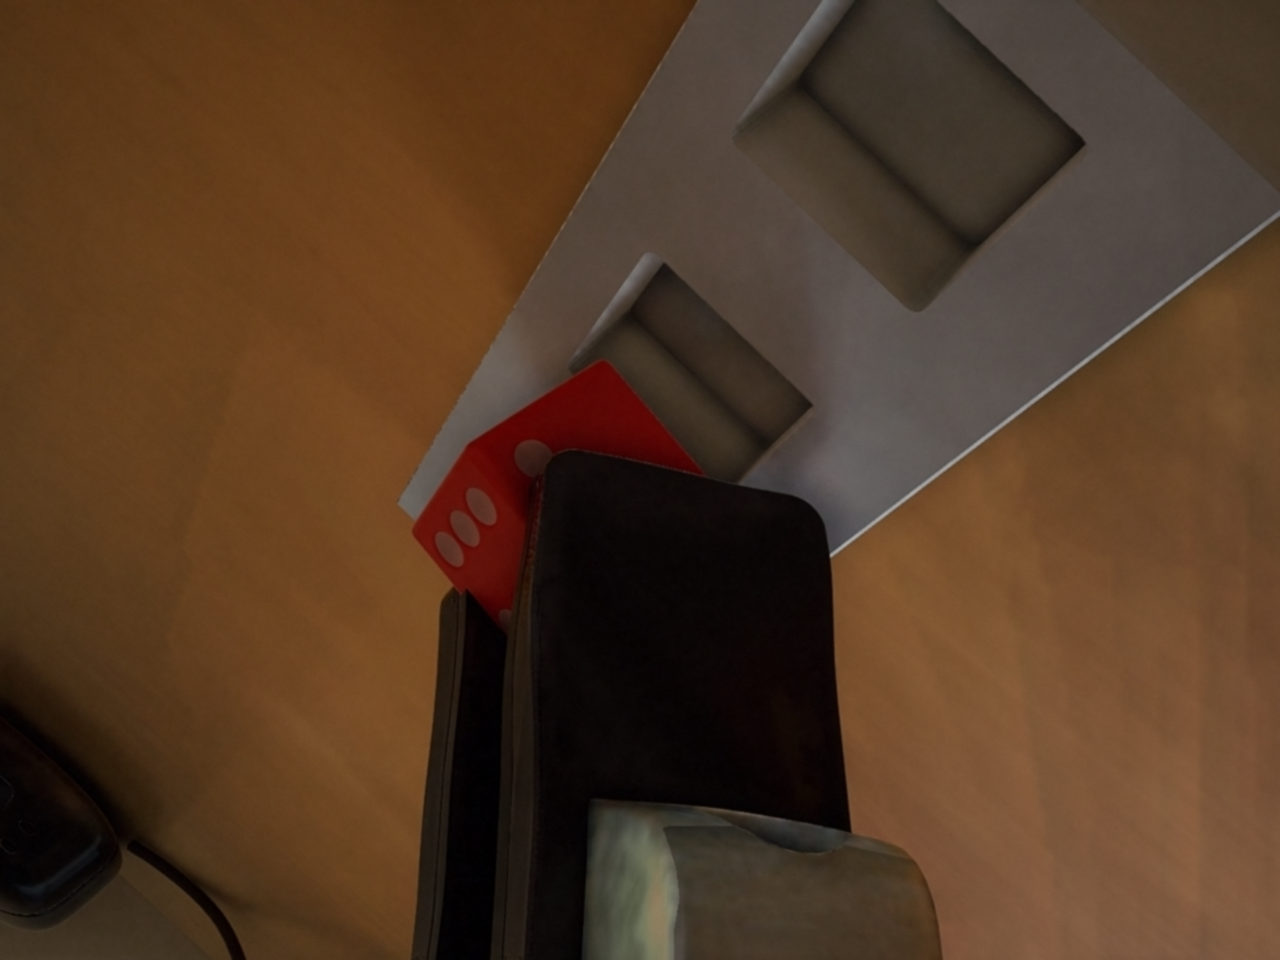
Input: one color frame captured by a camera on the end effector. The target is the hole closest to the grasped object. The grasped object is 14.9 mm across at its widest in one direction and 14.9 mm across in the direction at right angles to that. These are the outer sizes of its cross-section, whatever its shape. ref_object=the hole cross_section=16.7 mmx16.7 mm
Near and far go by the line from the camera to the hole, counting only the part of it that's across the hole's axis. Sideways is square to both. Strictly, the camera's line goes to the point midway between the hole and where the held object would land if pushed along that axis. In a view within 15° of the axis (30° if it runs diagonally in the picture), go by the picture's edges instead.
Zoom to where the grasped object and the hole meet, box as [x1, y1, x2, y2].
[420, 100, 1000, 680]
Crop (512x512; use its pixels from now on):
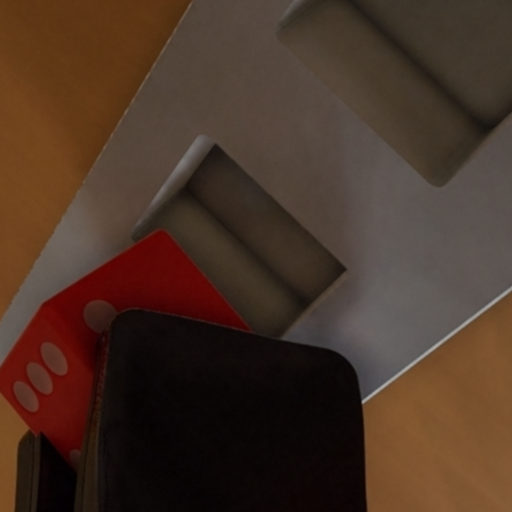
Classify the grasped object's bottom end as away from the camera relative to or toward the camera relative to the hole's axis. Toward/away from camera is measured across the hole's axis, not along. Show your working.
Leading end at x=185, y=327, hole at x=232, y=253
Gap along the axis ≈ 3.6 mm
Pushed straight in, it lands at x=207, y=305
Its miss has a component of 54.0 px away from the camera
Scale that way ≈ 7.17 px/mm
Offset = 54.0 / 7.17 = 7.5 mm
Answer: Away
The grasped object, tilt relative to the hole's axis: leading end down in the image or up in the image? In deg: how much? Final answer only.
7° down
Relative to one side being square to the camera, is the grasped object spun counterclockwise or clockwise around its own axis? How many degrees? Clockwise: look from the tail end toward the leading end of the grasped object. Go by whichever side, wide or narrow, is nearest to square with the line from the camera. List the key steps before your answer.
Across its leading end, its midline runs from x=132, y=265 to x=239, y=391
Square to the camera, that would run from x=136, y=260 to x=234, y=394
So it's rolled about 7° counterclockwise
Answer: 7° counterclockwise
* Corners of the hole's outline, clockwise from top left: x=202, y=130, x=352, y=273, x=258, y=361, x=127, y=235
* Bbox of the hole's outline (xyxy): [127, 130, 352, 361]
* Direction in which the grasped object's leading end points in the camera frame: [0.64, -0.48, 0.60]
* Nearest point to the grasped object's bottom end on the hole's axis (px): x=209, y=275
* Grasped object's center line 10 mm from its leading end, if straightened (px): x=118, y=394
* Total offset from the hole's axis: 7.7 mm
